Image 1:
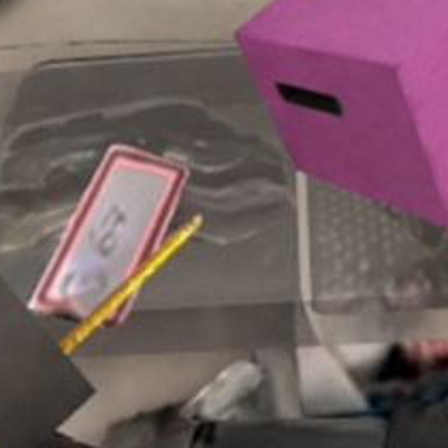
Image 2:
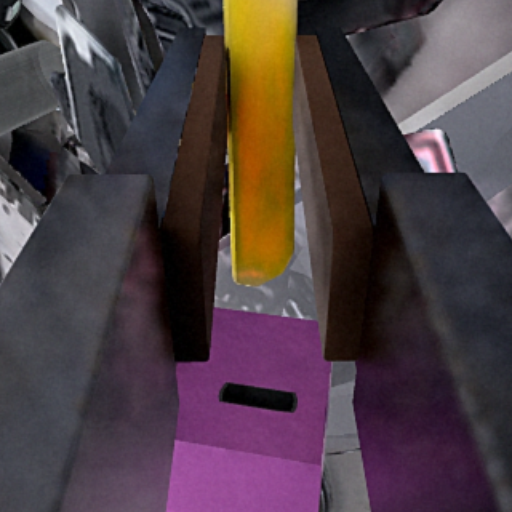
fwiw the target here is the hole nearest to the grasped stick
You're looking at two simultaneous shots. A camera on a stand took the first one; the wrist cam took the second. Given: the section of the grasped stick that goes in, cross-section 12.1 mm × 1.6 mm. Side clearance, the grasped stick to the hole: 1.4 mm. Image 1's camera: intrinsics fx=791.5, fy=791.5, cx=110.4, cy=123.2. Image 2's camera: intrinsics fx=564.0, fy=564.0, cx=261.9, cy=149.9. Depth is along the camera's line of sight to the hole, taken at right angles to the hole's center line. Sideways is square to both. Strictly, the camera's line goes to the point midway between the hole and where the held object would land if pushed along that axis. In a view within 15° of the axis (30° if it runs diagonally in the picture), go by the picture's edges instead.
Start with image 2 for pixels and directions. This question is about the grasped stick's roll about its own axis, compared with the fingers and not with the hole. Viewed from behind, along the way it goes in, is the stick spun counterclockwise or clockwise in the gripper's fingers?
counterclockwise
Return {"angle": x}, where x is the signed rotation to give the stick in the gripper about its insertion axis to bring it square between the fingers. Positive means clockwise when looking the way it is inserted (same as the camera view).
{"angle": 23}
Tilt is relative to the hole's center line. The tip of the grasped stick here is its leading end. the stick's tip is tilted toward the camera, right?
yes
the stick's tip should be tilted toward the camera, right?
no
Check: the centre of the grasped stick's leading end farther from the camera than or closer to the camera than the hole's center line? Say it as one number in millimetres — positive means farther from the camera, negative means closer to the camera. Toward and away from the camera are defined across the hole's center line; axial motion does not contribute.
3.8
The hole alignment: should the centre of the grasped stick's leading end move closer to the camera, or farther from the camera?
closer
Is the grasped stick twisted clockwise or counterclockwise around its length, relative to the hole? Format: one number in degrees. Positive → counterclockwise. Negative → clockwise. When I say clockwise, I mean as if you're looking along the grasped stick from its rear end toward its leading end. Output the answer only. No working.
34
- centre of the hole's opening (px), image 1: (307, 98)
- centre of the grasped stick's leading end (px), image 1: (199, 217)
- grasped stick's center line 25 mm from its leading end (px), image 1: (90, 319)
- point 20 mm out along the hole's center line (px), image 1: (228, 169)
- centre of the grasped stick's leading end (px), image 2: (262, 284)
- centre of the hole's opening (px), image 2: (258, 397)
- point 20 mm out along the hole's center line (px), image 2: (255, 332)
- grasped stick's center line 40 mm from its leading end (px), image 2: (260, 86)
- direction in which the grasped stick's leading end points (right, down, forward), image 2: [0.01, 0.86, 0.51]
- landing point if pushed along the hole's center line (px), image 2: (265, 381)
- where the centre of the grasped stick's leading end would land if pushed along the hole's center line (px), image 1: (312, 115)
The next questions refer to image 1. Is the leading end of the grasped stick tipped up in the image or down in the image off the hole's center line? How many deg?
up, 1 degree
